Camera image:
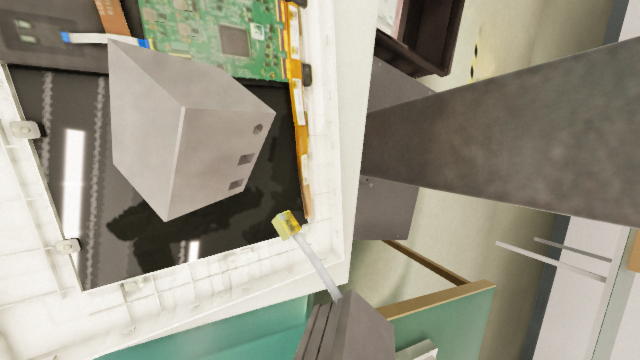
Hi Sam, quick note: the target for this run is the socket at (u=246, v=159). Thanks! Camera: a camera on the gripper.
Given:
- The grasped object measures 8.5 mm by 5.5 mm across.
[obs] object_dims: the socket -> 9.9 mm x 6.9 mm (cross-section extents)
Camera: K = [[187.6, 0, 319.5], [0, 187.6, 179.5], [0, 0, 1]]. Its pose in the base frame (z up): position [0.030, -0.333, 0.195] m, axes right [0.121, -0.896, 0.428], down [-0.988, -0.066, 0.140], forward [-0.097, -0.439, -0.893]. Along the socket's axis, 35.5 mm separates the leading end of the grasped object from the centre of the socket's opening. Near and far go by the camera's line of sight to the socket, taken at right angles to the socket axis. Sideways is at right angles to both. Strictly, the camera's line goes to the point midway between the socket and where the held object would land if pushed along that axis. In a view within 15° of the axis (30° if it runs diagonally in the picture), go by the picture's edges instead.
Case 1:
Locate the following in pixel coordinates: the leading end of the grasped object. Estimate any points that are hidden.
(280, 215)
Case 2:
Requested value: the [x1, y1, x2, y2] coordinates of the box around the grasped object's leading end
[270, 209, 289, 220]
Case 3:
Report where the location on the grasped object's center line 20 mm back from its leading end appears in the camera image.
(303, 252)
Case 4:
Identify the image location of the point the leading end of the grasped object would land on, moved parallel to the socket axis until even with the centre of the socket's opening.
(230, 168)
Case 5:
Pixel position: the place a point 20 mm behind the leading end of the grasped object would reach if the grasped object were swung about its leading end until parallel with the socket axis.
(311, 244)
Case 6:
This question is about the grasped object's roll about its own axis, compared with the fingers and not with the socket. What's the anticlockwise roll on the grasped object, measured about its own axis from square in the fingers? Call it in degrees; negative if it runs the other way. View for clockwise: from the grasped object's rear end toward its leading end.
-1
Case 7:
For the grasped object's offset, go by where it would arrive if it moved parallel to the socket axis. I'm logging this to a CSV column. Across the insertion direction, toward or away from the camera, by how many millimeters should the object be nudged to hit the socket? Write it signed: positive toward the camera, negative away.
-3.5
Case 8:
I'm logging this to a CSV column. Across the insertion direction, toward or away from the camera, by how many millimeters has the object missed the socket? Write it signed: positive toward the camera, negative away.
3.5
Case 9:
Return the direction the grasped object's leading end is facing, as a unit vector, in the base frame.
[0.68, 0.45, -0.58]
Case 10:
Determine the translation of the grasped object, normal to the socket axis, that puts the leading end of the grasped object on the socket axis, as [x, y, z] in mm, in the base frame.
[5.3, -7.1, -3.0]
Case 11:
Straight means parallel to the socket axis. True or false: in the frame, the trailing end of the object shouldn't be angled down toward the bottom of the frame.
True
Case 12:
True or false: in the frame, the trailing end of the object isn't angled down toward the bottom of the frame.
False
